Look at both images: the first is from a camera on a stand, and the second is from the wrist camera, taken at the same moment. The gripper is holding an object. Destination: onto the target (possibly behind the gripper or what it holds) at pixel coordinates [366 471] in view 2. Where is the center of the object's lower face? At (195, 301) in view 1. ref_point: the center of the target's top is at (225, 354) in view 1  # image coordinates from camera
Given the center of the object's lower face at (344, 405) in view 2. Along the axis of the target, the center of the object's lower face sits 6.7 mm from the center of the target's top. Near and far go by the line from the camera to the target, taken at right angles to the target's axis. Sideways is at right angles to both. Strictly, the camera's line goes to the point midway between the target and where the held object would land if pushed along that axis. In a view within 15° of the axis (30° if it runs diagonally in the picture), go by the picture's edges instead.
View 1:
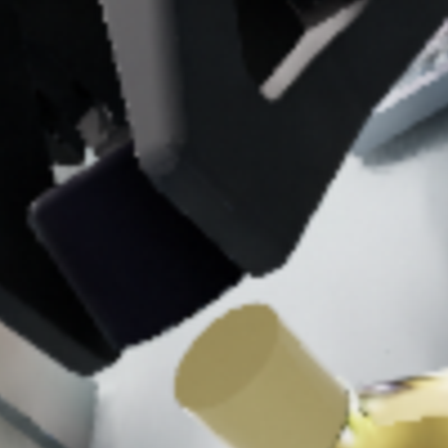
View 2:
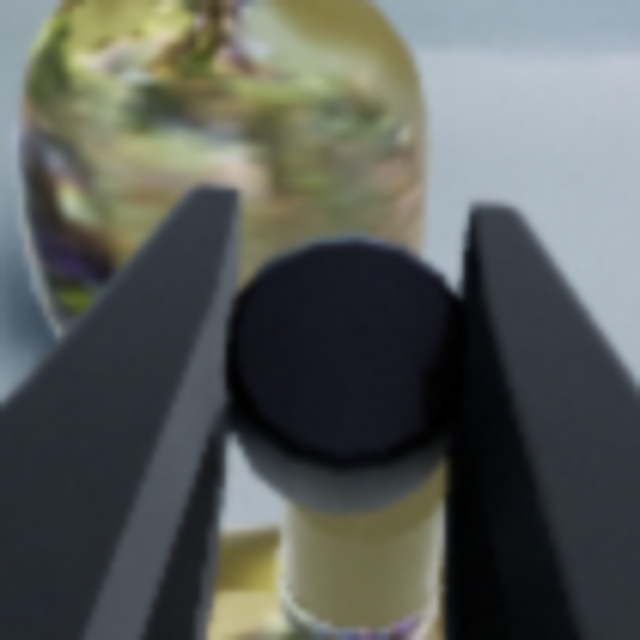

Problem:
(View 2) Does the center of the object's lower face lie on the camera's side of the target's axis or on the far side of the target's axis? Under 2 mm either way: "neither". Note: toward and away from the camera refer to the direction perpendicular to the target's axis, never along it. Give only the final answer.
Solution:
neither

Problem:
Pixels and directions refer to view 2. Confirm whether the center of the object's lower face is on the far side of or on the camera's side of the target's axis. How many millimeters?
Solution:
0 mm
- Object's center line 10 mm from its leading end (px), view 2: (347, 364)
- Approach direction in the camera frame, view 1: [0.50, 0.71, 0.50]

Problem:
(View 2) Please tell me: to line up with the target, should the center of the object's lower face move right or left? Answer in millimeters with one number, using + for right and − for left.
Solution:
2
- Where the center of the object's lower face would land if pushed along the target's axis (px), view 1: (241, 349)

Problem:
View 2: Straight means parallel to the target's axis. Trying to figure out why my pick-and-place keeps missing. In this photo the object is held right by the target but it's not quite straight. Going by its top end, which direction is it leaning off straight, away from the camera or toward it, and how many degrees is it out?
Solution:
Toward the camera, 24°

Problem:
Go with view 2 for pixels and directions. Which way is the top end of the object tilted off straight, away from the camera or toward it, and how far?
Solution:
Toward the camera, 24 degrees
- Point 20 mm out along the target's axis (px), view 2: (376, 277)
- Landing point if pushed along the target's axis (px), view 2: (341, 465)
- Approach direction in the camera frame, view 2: [-0.05, 0.80, 0.60]
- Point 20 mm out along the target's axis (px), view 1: (73, 200)
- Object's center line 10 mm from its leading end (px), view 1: (129, 201)

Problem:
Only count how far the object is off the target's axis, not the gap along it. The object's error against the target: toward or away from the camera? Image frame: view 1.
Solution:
Toward

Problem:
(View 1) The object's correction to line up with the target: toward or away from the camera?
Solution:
Away

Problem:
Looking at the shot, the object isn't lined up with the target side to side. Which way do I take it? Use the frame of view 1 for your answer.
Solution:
Left

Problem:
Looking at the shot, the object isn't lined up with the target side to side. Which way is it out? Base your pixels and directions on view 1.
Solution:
Right
